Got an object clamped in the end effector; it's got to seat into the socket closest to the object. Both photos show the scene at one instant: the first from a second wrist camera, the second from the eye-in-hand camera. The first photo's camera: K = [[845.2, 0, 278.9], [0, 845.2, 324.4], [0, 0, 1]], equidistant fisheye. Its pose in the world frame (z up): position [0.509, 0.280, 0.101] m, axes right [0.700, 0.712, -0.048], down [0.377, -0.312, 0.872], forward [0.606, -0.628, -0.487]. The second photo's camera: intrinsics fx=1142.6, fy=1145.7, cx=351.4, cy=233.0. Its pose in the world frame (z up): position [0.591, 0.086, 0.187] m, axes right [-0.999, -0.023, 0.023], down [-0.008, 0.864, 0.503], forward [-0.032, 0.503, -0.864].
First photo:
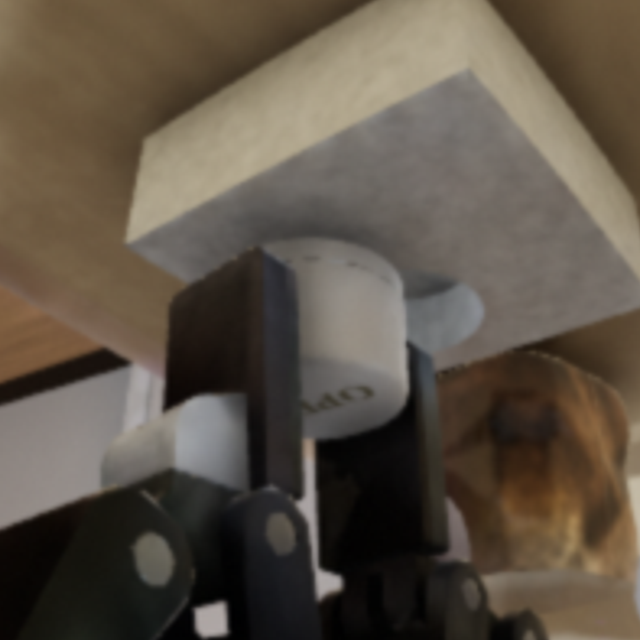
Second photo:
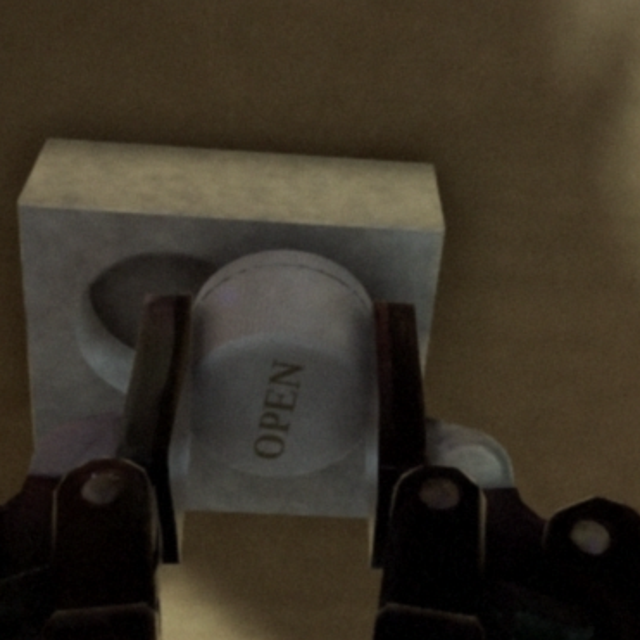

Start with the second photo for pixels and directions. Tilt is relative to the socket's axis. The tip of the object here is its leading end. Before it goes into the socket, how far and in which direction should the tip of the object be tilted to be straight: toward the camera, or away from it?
4° away from the camera
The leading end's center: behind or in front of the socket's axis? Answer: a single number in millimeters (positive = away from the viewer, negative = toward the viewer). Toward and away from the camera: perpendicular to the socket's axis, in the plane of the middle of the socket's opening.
-5.9
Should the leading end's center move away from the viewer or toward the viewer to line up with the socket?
away
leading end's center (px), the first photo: (309, 292)
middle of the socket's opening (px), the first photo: (396, 316)
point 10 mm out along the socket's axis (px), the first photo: (397, 365)
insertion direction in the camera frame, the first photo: [0.05, -0.87, 0.49]
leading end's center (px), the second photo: (283, 325)
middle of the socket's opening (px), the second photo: (168, 330)
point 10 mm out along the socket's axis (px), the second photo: (161, 365)
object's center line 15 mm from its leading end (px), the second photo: (280, 384)
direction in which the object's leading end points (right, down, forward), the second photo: [-0.01, -0.56, 0.83]
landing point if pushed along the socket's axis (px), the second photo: (283, 315)
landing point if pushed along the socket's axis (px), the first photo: (309, 278)
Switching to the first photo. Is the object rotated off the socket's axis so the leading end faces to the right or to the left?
left
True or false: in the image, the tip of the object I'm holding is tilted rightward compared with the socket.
False
